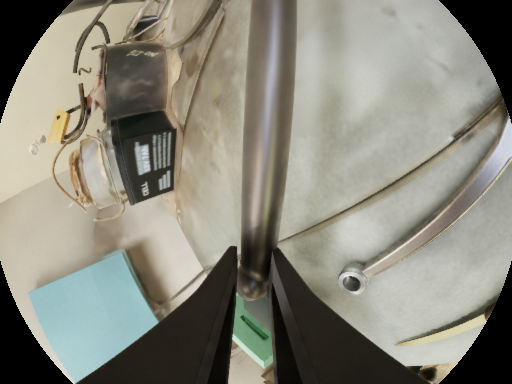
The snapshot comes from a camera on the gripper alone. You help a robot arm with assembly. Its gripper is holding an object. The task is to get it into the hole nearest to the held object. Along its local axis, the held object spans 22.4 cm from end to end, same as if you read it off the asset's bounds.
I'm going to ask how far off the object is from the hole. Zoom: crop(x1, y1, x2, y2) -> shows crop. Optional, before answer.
crop(130, 164, 350, 384)
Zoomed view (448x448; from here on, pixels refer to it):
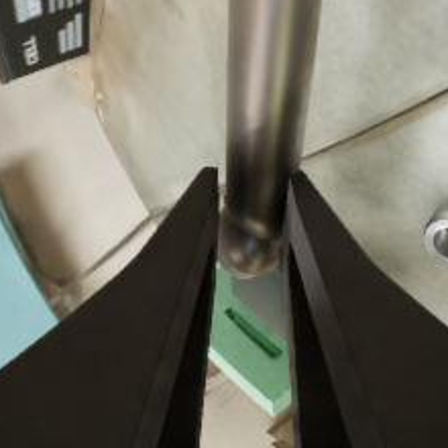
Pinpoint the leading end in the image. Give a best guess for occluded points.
[260, 318]
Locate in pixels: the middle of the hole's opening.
[251, 333]
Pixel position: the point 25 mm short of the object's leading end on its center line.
[263, 285]
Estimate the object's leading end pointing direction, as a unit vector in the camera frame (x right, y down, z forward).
[-0.03, 0.91, 0.41]
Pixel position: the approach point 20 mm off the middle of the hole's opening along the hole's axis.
[247, 313]
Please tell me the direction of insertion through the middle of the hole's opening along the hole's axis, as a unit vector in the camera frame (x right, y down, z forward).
[0.07, 0.92, 0.39]
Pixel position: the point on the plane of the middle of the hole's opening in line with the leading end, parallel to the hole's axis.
[264, 344]
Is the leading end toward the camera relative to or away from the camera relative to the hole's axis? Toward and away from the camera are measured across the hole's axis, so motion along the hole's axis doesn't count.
Toward
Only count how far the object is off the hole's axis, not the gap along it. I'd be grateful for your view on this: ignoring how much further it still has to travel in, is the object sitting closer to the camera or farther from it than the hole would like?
closer
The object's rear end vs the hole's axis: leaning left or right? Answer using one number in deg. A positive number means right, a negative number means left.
+5.2
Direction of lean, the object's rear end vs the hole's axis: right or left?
Right
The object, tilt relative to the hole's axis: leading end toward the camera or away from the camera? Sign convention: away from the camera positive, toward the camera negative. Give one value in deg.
+1.5
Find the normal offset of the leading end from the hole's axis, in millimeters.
8.2
